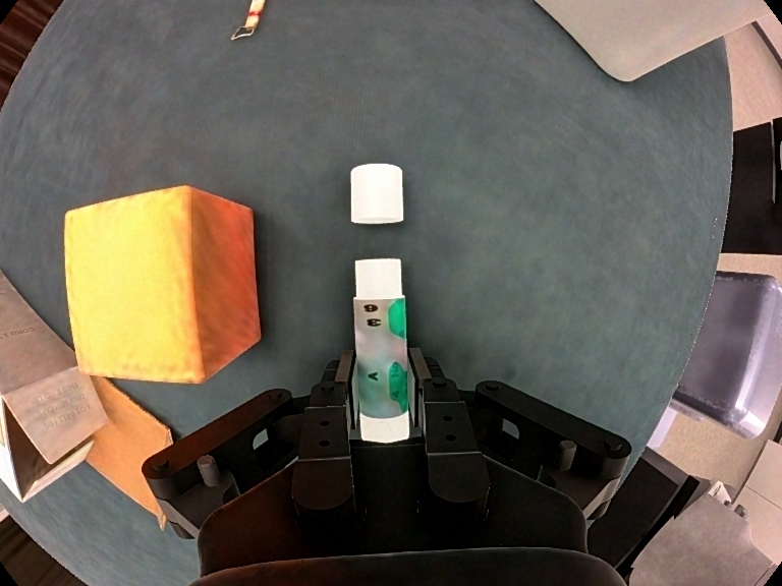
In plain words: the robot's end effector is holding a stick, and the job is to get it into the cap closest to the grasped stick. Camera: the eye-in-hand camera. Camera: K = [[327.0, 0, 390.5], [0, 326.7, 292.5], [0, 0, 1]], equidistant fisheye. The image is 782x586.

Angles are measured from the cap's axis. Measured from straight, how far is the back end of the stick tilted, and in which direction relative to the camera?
4°, toward the camera
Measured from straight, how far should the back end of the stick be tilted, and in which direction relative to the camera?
4°, away from the camera
